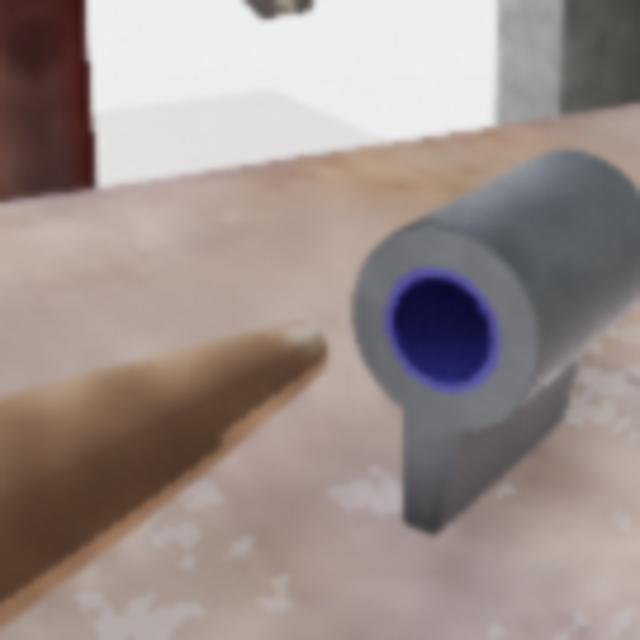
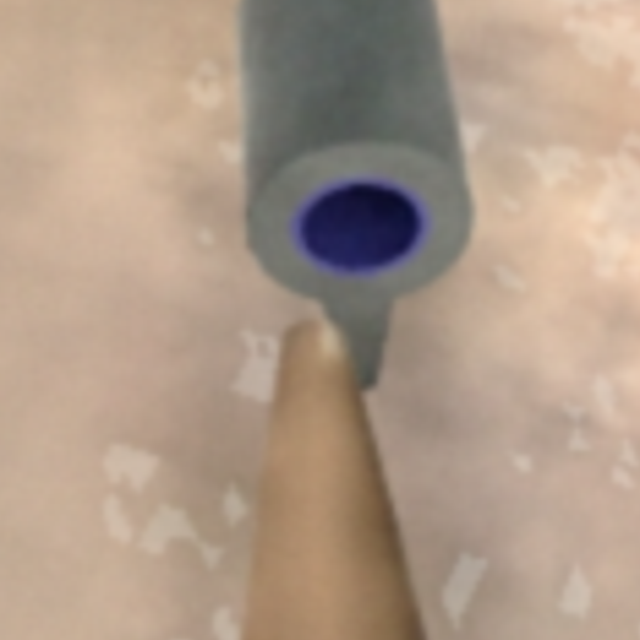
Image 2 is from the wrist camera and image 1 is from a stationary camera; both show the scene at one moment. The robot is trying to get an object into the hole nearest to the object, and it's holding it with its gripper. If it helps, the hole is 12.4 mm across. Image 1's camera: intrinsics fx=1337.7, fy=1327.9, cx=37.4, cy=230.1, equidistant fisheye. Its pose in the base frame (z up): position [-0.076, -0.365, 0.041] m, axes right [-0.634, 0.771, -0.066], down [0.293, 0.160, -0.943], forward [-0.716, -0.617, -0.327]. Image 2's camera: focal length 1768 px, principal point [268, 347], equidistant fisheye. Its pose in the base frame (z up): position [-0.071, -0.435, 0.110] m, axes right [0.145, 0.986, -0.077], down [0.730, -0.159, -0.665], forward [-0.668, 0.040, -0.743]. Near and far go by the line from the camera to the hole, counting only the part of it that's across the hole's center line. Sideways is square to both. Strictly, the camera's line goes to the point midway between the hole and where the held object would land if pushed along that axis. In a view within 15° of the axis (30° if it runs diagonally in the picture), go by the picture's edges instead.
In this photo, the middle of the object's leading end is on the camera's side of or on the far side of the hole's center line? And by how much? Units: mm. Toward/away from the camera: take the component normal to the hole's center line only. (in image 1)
2.4 mm to the far side

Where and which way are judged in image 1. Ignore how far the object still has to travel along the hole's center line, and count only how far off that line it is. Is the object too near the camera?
No

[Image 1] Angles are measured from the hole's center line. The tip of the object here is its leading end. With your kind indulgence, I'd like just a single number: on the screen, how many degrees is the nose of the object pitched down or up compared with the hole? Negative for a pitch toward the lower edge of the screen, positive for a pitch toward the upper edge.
-2°
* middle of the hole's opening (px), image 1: [441, 331]
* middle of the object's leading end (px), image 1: [309, 346]
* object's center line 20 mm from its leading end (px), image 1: [181, 412]
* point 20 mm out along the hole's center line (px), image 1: [341, 398]
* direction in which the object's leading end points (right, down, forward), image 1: [0.72, -0.24, 0.65]
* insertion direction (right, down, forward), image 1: [0.71, -0.27, 0.65]
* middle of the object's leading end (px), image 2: [313, 333]
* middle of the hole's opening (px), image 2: [360, 227]
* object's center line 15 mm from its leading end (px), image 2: [320, 450]
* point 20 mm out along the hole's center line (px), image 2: [376, 370]
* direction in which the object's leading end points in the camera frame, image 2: [-0.03, -0.72, 0.69]
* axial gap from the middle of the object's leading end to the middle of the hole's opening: 17.2 mm
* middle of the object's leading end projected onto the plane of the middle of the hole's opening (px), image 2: [303, 211]
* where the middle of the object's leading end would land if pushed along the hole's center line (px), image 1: [397, 293]
